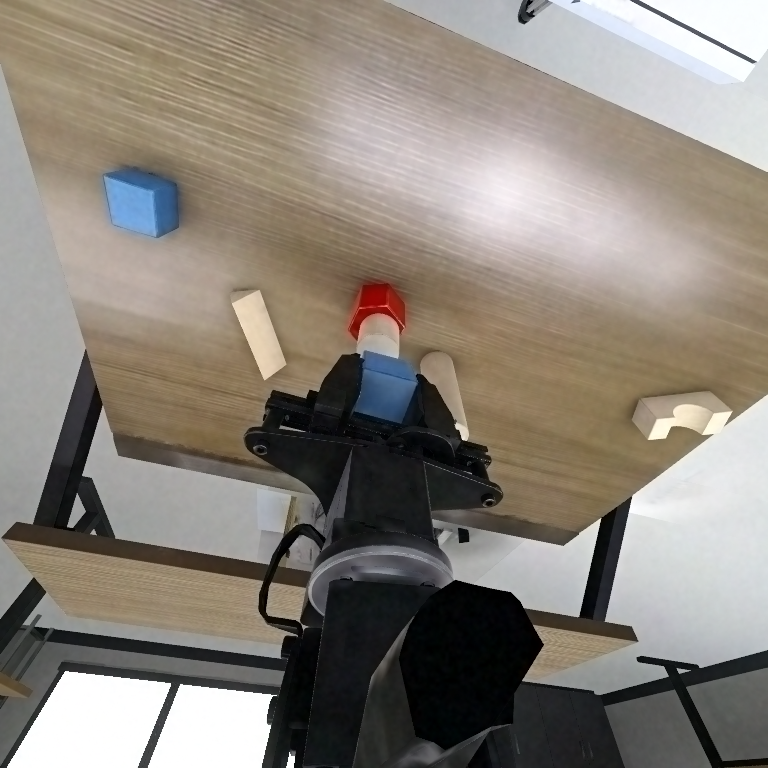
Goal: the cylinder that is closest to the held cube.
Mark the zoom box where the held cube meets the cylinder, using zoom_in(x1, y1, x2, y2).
zoom_in(300, 290, 480, 470)
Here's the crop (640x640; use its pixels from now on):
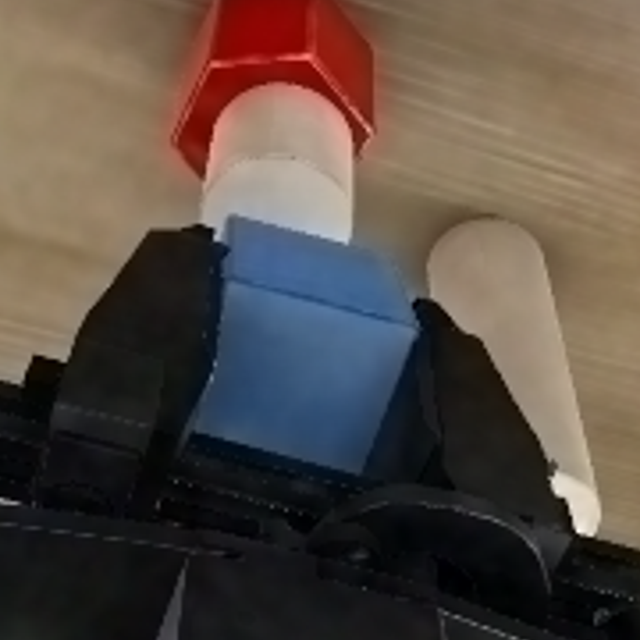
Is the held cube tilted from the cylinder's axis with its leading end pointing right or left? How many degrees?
left, 3°
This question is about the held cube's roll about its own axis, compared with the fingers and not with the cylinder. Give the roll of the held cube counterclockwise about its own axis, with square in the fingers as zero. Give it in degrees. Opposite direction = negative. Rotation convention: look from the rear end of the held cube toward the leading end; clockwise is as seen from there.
+1
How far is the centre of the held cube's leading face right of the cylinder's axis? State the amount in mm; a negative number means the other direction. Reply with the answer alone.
+3.6
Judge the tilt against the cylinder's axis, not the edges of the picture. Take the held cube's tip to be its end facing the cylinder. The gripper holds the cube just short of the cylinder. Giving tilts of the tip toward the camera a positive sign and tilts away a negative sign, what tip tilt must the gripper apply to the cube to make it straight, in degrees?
+15°
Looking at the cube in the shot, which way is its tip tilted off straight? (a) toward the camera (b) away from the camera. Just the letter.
b
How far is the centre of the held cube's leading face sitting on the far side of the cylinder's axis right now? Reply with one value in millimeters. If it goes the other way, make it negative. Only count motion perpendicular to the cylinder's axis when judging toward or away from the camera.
-5.1
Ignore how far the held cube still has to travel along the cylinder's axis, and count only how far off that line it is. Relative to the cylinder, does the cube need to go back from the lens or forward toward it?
Back from the lens, 5.1 mm.
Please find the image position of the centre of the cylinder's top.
(275, 223)
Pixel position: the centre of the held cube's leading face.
(288, 308)
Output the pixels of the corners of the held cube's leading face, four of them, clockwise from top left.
(226, 208), (397, 255), (345, 402), (182, 360)
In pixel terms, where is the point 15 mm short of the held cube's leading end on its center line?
(291, 347)
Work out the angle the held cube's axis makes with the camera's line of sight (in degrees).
23°
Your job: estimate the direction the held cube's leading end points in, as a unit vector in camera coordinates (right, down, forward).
[-0.04, -0.41, 0.91]
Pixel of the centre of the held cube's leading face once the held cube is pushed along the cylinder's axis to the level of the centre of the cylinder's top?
(296, 202)
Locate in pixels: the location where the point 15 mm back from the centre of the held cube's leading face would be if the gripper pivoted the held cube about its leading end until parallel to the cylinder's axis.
(283, 367)
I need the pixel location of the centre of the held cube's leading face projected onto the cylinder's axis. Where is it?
(264, 331)
